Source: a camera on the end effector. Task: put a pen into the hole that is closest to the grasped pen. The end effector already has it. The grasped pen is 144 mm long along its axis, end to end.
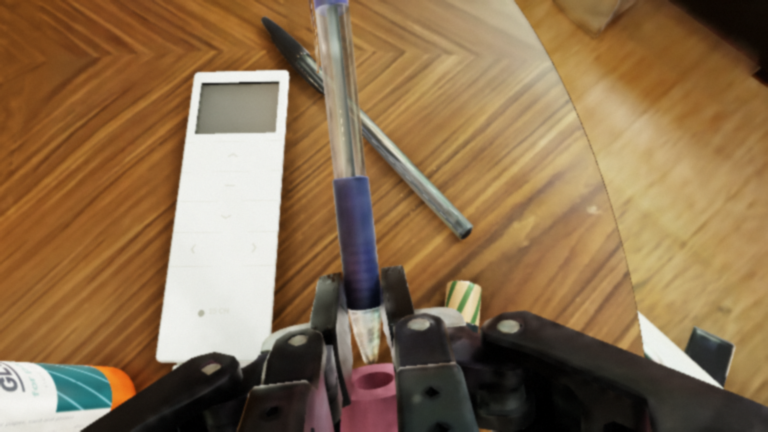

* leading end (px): [370, 362]
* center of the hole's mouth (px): [373, 380]
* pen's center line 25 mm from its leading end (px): [362, 285]
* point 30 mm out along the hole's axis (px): [360, 284]
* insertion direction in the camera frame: [0.13, 0.99, 0.08]
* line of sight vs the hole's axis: 68 degrees
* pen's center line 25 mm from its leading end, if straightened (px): [360, 283]
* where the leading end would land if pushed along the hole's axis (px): [373, 378]

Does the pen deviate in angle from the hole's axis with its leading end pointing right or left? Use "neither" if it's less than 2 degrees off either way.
neither

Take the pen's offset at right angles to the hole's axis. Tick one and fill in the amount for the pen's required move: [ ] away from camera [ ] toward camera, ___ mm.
Toward camera, 1.7 mm

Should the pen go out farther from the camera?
No

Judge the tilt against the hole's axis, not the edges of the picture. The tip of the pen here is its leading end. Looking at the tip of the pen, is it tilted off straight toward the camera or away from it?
Away

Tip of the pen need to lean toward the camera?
Yes
